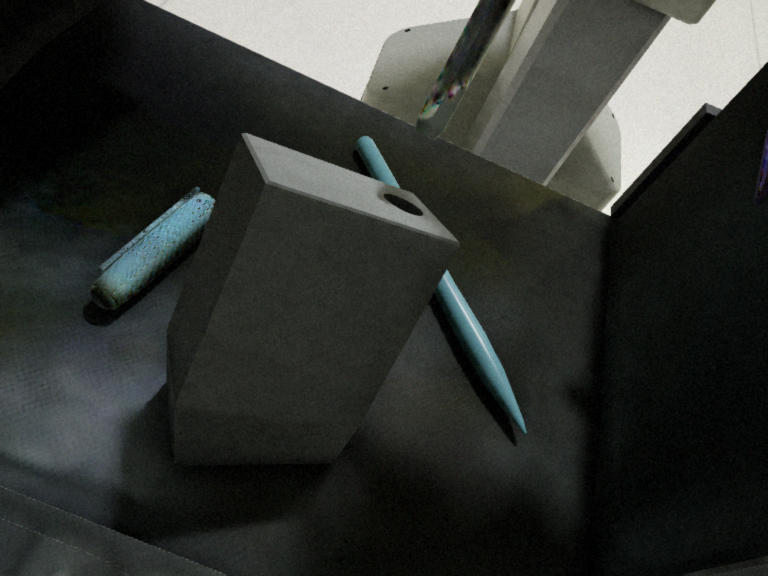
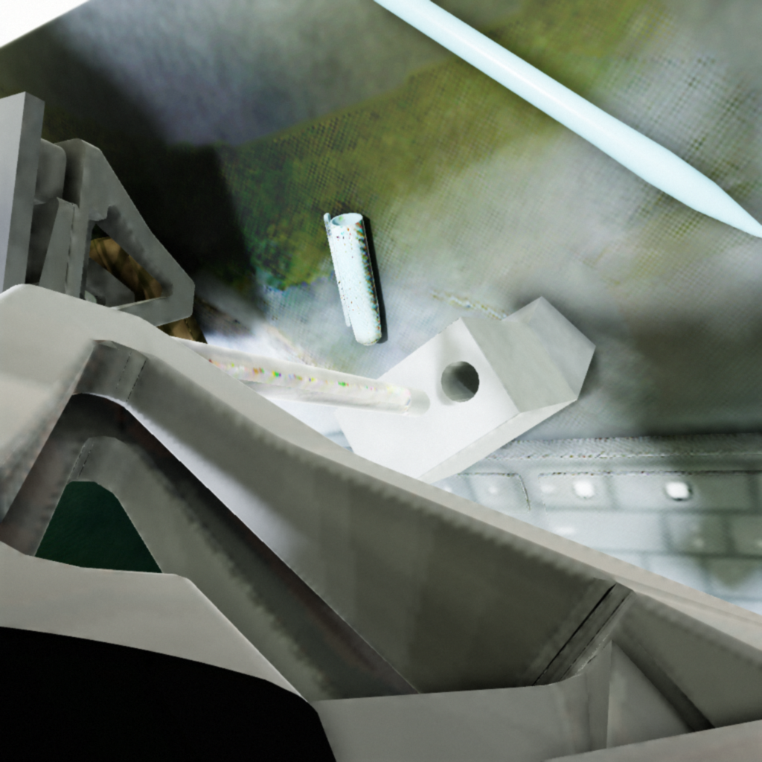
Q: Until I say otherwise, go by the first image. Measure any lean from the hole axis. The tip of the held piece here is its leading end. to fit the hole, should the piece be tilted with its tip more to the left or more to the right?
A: right

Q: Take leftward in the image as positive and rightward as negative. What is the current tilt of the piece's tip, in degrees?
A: 2°

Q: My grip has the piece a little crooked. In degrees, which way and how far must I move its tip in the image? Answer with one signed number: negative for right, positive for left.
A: -2°

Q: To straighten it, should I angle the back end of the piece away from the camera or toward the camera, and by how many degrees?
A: Toward the camera, 8 degrees

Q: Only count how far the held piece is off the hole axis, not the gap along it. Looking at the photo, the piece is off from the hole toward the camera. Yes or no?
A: Yes

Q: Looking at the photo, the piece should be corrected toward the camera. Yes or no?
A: No

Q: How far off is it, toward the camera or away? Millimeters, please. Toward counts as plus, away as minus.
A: +4.4 mm

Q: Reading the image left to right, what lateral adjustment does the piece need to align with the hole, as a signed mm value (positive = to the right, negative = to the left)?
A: +2.8 mm
